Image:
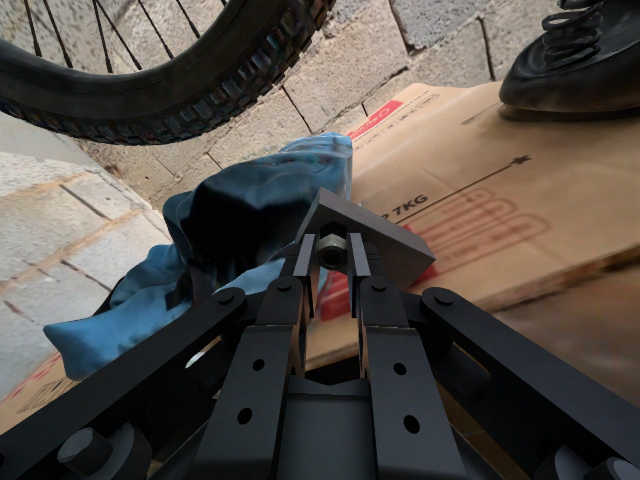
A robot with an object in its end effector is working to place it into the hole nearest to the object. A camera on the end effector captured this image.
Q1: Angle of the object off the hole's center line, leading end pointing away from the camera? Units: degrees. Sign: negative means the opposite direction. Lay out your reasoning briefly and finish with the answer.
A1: If it were straight, the object would be seen about 34° from end-on
It's seen about 31° from end-on
Its tail end leans 34 - 31 = 3° towards the camera, so its leading end points away from the camera
Final answer: 3
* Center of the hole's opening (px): [333, 235]
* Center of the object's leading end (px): [332, 246]
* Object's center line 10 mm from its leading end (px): [332, 257]
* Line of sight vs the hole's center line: 31°
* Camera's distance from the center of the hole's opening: 13.1 cm
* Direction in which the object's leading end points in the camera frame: [0.05, -0.48, 0.87]
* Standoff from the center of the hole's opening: 15.2 mm
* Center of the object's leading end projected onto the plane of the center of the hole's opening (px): [332, 232]
